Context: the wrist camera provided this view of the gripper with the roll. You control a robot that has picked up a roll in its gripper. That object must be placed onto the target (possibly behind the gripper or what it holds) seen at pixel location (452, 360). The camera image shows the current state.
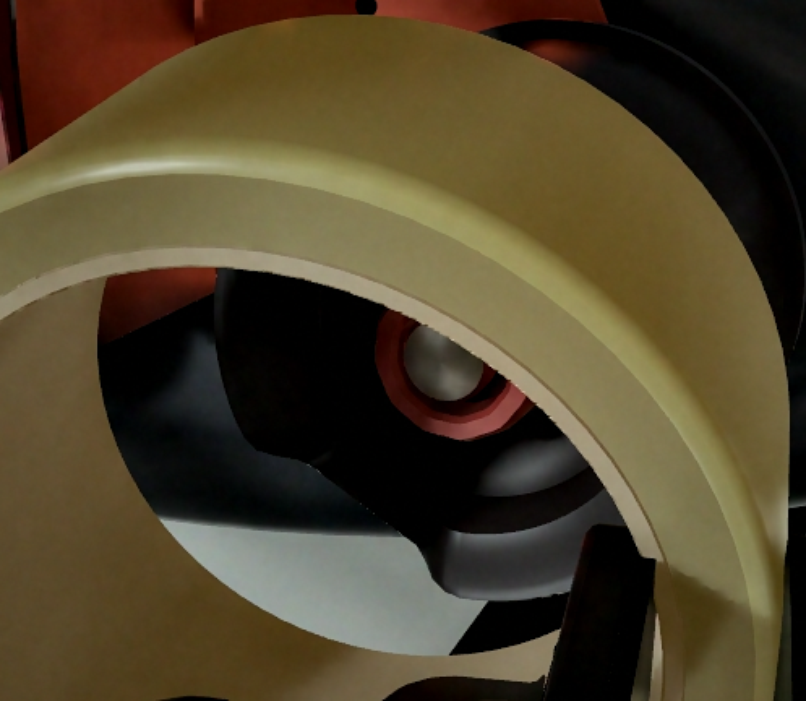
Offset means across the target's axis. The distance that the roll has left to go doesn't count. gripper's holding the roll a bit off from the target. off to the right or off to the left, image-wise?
to the left

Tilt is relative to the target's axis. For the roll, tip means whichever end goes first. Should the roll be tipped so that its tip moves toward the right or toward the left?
Its tip should move toward the right.

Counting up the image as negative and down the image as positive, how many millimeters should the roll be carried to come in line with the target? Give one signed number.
-3 mm

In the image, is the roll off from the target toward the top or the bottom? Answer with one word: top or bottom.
bottom

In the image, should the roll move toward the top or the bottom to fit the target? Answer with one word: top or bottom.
top

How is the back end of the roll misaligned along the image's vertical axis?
Tilted down

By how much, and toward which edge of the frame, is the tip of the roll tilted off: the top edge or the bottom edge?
9.7° toward the top edge

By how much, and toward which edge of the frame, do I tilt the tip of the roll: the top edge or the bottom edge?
9.7° toward the bottom edge
